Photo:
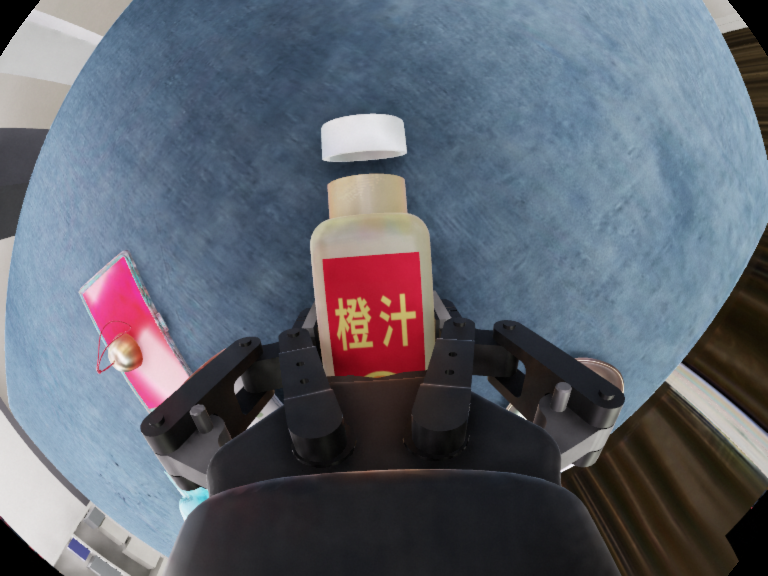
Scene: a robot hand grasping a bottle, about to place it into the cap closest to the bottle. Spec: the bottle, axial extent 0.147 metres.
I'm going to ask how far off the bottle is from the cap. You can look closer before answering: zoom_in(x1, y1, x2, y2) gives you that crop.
zoom_in(190, 70, 540, 420)
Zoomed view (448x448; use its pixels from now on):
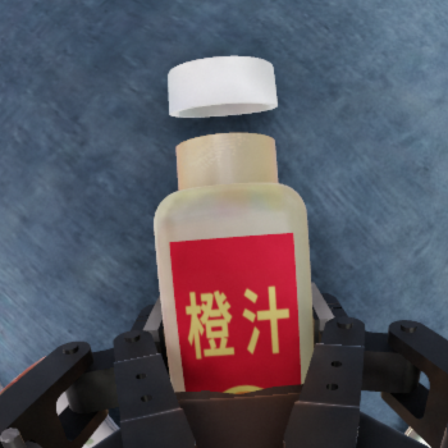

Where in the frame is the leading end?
(225, 145)

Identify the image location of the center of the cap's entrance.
(223, 110)

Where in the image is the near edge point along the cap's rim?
(223, 103)

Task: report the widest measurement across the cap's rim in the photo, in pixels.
97 px

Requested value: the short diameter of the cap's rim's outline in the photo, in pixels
11 px

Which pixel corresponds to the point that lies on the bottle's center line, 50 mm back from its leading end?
(236, 285)

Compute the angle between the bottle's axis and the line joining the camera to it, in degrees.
77°

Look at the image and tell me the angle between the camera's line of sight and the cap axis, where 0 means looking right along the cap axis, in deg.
83°

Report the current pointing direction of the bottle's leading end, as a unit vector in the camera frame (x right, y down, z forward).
[-0.07, -0.99, -0.12]

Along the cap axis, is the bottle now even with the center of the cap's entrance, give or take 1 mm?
no

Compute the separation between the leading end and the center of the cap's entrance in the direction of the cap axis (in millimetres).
13.3 mm

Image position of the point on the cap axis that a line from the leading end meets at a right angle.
(226, 145)

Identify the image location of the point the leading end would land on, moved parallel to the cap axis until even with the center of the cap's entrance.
(222, 108)

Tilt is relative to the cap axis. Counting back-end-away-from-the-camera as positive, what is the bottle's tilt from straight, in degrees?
-11 degrees

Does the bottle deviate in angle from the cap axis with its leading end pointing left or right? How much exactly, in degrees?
0°

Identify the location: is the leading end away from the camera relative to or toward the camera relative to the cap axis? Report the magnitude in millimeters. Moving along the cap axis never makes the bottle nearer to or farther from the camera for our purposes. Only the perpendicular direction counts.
Can't tell exactly from this view: probably between 17.0 mm toward and 0.0 mm. I'd look again from closer, or from another side.

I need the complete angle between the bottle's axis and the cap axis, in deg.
11°
